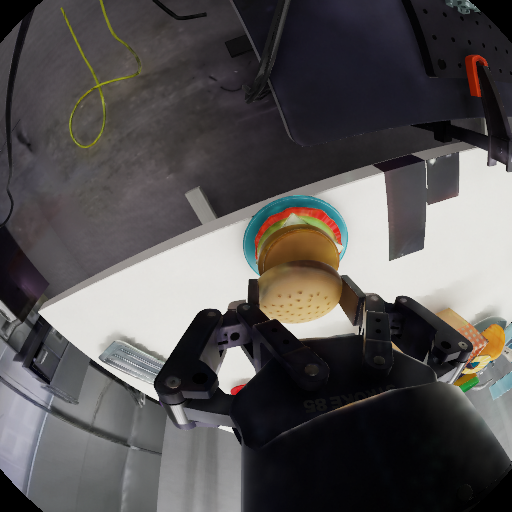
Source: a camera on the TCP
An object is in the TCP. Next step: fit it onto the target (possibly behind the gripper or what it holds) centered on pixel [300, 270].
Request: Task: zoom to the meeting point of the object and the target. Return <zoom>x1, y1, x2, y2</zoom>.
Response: <zoom>200, 180, 360, 340</zoom>
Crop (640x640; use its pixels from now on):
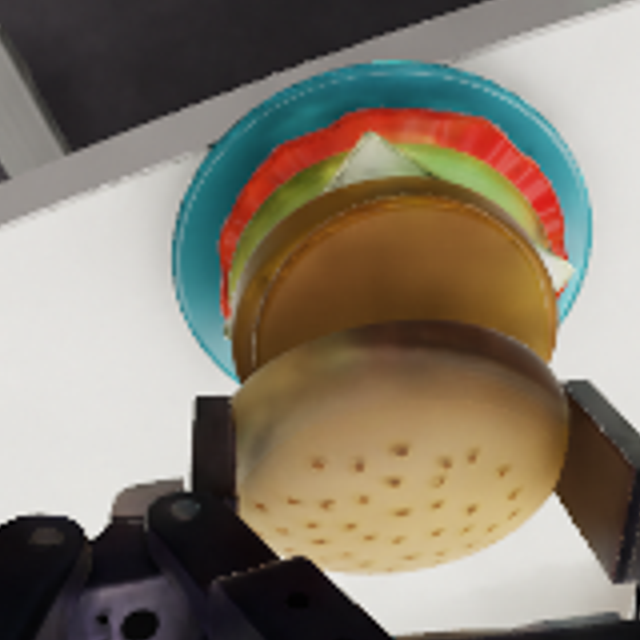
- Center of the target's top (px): (401, 362)
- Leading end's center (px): (389, 434)
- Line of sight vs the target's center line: 41 degrees
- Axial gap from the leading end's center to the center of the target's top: 11.9 mm
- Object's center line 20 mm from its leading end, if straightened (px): (404, 513)
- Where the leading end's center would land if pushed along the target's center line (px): (381, 393)
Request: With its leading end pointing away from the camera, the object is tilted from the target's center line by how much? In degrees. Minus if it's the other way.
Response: -10
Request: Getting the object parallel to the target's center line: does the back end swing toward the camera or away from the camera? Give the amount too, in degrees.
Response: Toward, 10 degrees
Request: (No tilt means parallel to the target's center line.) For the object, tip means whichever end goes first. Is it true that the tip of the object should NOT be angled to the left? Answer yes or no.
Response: no
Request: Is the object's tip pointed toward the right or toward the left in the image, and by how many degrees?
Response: Toward the right, 2°
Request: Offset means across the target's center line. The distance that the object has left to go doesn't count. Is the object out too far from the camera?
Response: Yes
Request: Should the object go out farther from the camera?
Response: No
